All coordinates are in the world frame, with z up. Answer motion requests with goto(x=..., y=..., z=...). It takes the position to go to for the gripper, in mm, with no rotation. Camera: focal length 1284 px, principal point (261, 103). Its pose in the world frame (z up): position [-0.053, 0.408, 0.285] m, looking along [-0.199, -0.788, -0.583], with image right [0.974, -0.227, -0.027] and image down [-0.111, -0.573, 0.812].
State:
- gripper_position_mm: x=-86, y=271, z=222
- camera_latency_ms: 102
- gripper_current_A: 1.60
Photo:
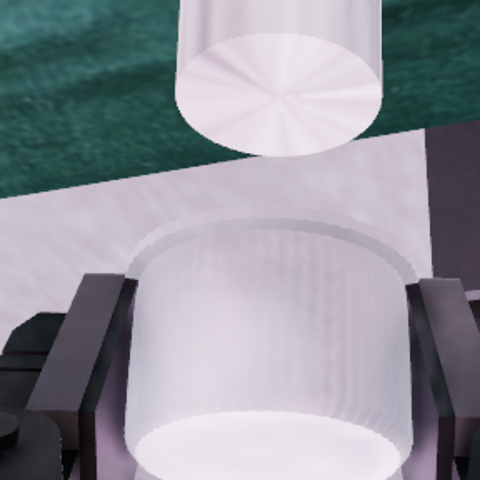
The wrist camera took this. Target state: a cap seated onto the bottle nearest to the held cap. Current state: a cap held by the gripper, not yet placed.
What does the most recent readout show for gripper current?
1.60 A

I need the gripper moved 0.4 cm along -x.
goto(x=-90, y=271, z=222)
